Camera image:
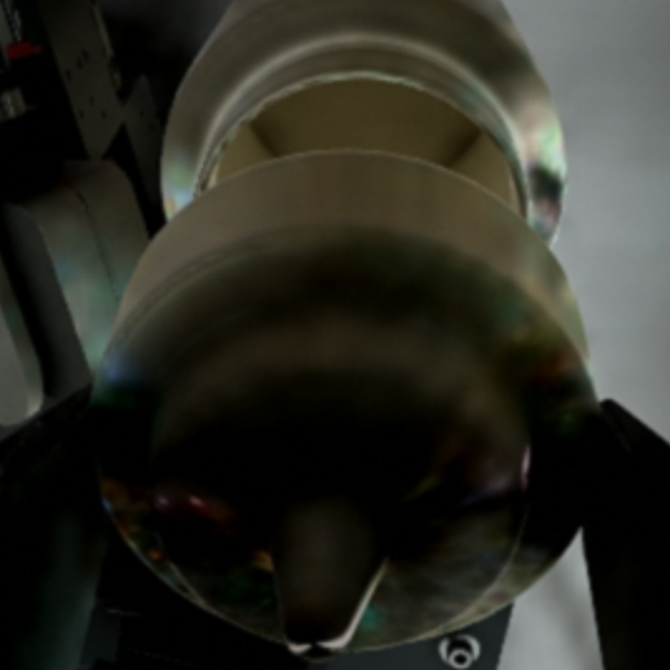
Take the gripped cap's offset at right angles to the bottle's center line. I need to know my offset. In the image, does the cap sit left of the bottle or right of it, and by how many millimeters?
Left of it, 1 mm

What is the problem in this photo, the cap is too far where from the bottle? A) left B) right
A

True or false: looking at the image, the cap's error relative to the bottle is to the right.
False

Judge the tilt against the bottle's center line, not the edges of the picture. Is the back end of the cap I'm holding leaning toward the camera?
No.

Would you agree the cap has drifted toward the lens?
No
